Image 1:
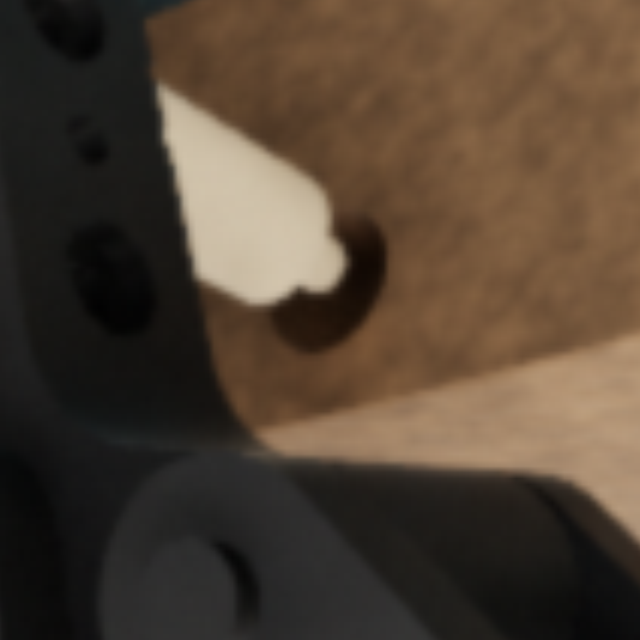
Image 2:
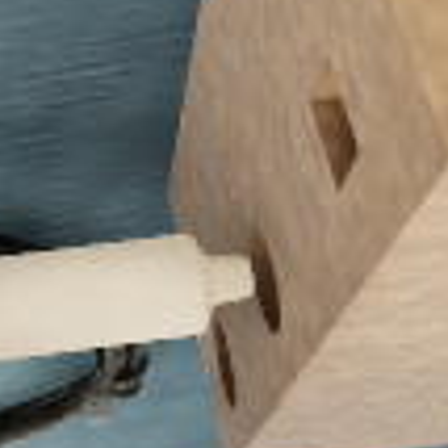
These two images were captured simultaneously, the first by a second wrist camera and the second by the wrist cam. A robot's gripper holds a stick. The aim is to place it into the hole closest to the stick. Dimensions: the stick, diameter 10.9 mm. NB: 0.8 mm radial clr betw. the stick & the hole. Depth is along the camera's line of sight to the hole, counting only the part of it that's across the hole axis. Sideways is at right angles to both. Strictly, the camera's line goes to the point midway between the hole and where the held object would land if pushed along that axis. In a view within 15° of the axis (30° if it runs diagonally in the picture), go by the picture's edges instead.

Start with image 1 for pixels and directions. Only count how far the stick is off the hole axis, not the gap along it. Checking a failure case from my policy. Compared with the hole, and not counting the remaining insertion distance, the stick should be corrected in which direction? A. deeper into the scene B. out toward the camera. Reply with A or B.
A
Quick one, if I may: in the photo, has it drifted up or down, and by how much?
Up, 1 mm
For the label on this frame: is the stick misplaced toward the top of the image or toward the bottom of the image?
Top
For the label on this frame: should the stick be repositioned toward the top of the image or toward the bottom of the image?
Bottom
